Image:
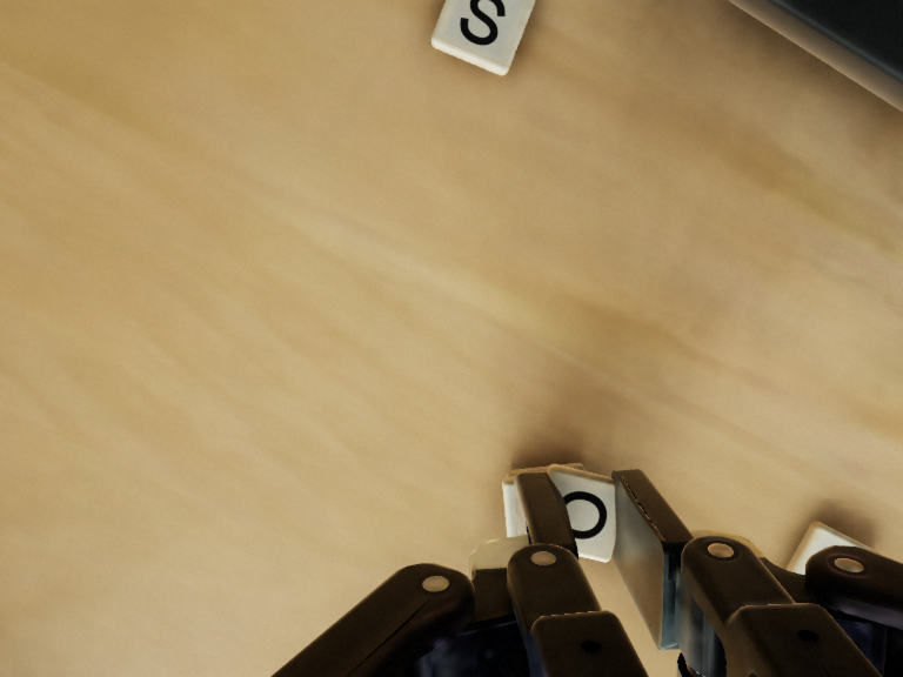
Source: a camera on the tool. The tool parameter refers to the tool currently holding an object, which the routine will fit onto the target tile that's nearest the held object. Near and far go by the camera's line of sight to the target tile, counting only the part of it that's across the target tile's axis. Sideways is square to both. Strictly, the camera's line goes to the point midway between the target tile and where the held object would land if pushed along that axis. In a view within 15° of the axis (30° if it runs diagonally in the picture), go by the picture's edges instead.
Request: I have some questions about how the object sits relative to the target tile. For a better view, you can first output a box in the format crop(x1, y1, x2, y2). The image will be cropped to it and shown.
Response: crop(380, 390, 660, 670)
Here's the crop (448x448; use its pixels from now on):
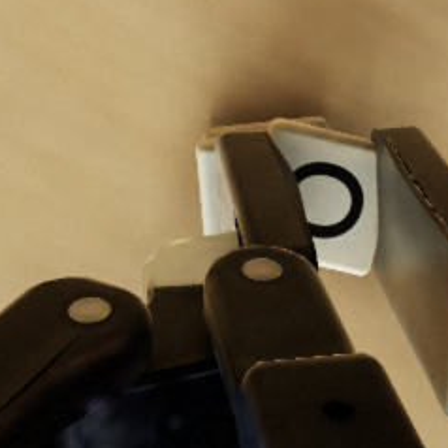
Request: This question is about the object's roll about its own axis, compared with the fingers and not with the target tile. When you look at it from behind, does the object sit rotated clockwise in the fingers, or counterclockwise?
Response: clockwise
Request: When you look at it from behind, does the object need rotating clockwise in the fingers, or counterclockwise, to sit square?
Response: counterclockwise
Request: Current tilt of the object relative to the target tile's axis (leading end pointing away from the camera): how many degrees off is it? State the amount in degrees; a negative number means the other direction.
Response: 1
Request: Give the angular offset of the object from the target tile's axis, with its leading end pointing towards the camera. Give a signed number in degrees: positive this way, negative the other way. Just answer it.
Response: -1
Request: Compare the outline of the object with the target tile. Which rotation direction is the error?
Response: Clockwise
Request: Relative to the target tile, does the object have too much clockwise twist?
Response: Yes.
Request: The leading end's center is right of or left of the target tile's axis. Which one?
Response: right
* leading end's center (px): (316, 192)
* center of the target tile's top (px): (267, 202)
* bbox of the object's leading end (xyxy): [236, 113, 396, 269]
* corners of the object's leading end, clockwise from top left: (270, 113), (396, 144), (362, 269), (236, 239)
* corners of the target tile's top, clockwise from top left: (197, 146), (327, 132), (337, 258), (209, 272)
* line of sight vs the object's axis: 20 deg
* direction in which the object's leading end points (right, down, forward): [-0.03, -0.06, 1.00]
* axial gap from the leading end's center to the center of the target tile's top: 1.9 mm
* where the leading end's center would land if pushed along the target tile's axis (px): (313, 187)
